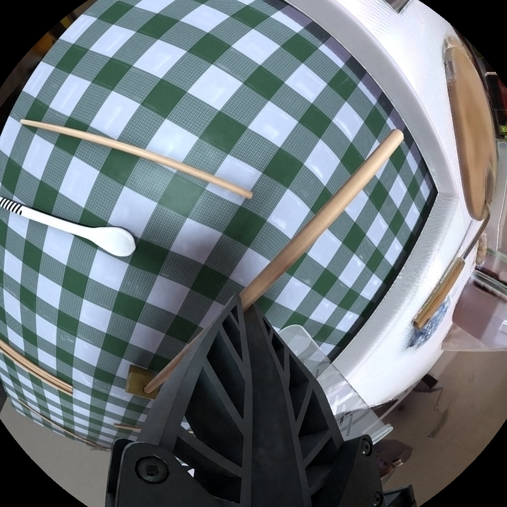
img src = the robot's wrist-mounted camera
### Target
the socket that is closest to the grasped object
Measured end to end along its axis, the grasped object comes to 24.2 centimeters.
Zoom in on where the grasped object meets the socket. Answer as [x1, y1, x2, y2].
[100, 340, 200, 440]
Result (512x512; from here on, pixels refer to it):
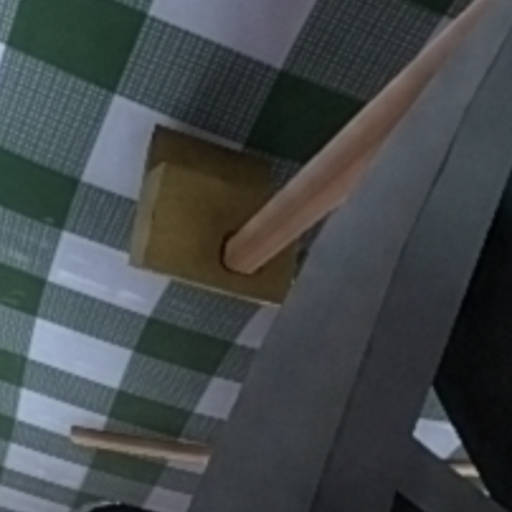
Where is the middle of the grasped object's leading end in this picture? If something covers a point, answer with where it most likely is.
[239, 258]
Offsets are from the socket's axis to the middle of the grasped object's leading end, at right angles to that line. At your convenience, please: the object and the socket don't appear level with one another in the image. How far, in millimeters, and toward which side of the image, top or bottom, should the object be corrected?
Toward the top, 1 mm
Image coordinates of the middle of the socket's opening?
[243, 253]
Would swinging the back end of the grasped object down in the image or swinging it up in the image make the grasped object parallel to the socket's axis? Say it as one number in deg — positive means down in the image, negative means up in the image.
11
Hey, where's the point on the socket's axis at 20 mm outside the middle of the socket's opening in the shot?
[262, 253]
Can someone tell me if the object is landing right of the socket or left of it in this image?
It's landing left of it.
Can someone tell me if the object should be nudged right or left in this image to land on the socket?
It should be nudged right.
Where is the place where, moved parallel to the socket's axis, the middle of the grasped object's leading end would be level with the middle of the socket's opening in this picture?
[236, 258]
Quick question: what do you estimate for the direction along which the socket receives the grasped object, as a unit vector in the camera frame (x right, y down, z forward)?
[-0.59, 0.56, 0.58]
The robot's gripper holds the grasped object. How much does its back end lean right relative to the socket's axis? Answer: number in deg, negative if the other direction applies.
1
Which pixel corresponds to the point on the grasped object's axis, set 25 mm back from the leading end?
[268, 232]
